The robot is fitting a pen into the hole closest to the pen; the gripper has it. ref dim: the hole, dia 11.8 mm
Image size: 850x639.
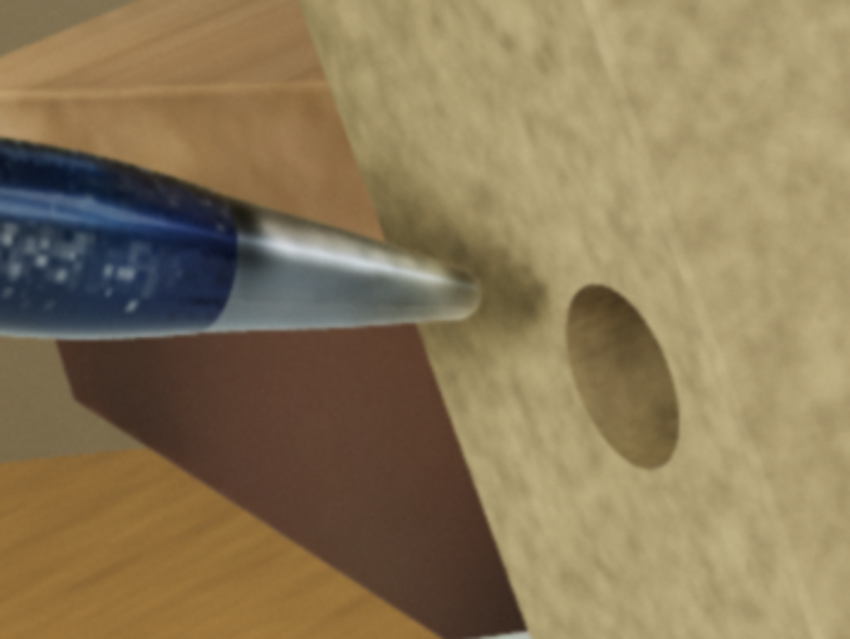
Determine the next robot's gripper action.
Tilt the pen's back end 24 degrees down in the image and 7 degrees away from the camera, pivoting on its leading end. Shift the pen 7.9 mm down in the image and 2.6 mm toward the camera. Then push it straight in.
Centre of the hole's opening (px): (622, 377)
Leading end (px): (472, 295)
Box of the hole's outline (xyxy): [565, 283, 679, 469]
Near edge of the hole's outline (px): (666, 360)
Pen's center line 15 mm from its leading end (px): (257, 268)
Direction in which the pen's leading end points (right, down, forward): [0.84, 0.08, 0.54]
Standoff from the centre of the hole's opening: 6.1 mm
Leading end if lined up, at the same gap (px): (539, 410)
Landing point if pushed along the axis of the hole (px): (554, 262)
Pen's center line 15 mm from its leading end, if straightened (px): (263, 377)
